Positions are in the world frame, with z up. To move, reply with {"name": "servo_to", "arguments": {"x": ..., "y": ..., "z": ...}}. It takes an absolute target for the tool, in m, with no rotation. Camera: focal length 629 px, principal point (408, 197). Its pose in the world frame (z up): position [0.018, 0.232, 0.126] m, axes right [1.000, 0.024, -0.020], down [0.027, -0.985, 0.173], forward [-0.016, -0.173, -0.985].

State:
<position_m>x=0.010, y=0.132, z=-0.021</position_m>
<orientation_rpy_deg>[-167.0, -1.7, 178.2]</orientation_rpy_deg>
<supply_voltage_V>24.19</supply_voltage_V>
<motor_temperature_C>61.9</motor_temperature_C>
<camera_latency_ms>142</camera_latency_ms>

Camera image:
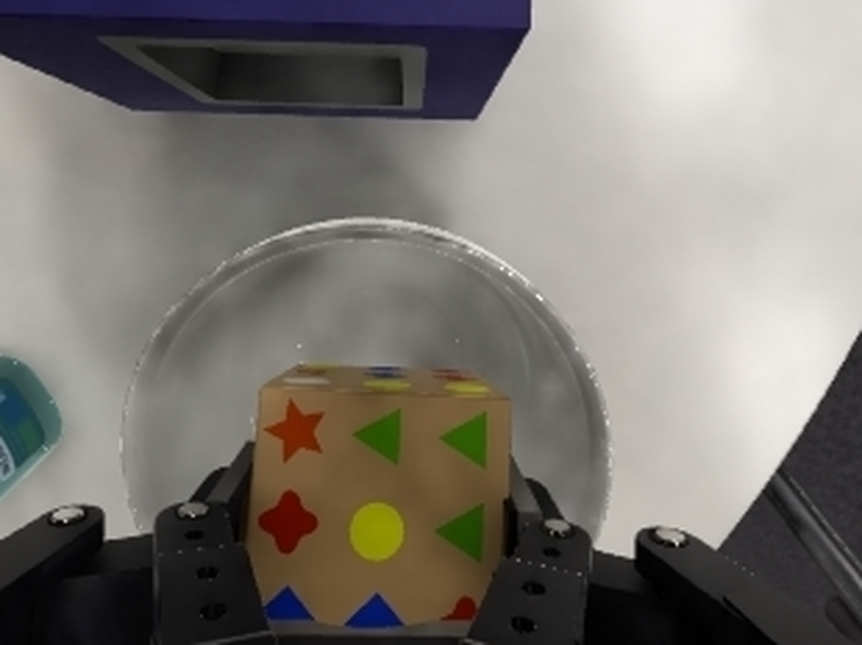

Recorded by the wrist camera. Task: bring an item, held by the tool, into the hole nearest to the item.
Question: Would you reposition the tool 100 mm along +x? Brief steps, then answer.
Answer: Now at x=0.010, y=0.132, z=-0.021
Move by x=0.100, y=0.000, z=0.000
x: 0.010 + 0.100 = 0.110
y: 0.132 + 0.000 = 0.132
z: -0.021 + 0.000 = -0.021
=> {"name": "servo_to", "arguments": {"x": 0.110, "y": 0.132, "z": -0.021}}
